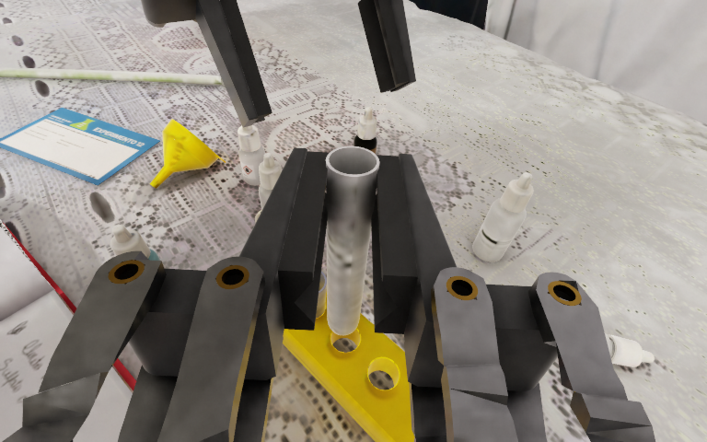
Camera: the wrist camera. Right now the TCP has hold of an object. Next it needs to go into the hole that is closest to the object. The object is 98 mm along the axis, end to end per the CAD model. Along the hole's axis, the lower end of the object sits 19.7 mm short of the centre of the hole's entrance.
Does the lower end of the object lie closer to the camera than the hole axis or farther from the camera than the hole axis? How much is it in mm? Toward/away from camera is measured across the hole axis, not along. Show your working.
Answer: Leading end at [342, 324], hole at [345, 337]
Gap along the axis ≈ 19.7 mm
Pushed straight in, it lands at [341, 341]
Its miss has a component of 4.5 px closer to the camera
Scale that way ≈ 1.76 px/mm
Offset = 4.5 / 1.76 = 2.6 mm
Answer: closer, 2.6 mm

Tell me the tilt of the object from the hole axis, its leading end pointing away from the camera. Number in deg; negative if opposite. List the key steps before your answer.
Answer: Leading end at [342, 324]
50 mm back along its center line: [346, 259]
If it were straight, that would be at [347, 266]
The difference has a component of 6.6 px farther from the camera
At about 2.03 px/mm, that's 6.6 / 2.03 = 3.3 mm
Its upper end leans asin(3.3 / 50) = 4° that way, so its leading end points closer to the camera
Answer: -4

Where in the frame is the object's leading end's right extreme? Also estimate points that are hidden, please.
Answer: [356, 326]

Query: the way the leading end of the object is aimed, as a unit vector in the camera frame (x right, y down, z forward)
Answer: [-0.05, 0.72, 0.69]

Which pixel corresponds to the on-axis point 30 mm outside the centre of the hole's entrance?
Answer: [348, 310]

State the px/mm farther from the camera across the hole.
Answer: 1.7
